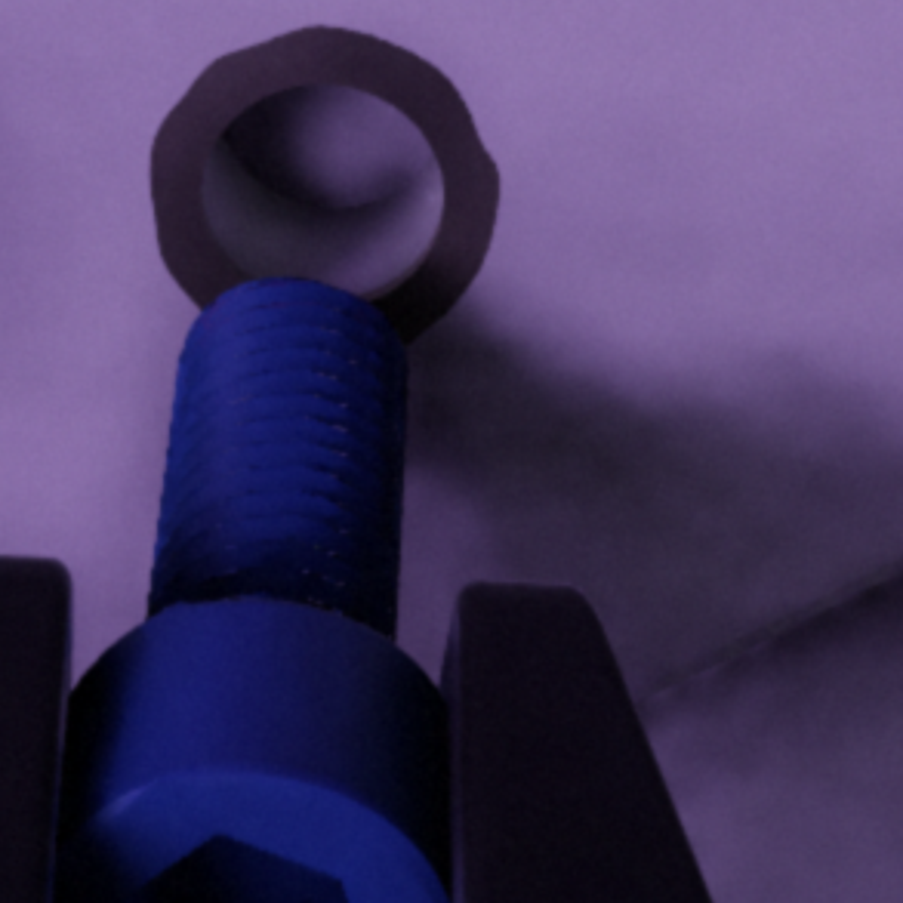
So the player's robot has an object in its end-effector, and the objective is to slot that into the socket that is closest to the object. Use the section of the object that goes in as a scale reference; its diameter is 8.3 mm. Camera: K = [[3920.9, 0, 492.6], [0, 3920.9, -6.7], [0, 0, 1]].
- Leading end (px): (294, 360)
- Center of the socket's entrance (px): (322, 197)
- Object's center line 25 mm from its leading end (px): (250, 843)
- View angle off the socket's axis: 22°
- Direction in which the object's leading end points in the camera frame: [0.01, -0.50, 0.87]
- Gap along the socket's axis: 4.4 mm
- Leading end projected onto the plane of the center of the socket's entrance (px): (299, 310)
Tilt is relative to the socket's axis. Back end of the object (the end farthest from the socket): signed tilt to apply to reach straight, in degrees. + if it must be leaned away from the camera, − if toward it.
-11°
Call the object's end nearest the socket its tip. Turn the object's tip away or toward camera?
away
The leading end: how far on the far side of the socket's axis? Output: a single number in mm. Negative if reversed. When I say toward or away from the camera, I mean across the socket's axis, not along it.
4.5
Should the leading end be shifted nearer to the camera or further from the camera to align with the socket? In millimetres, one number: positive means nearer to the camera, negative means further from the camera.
4.5
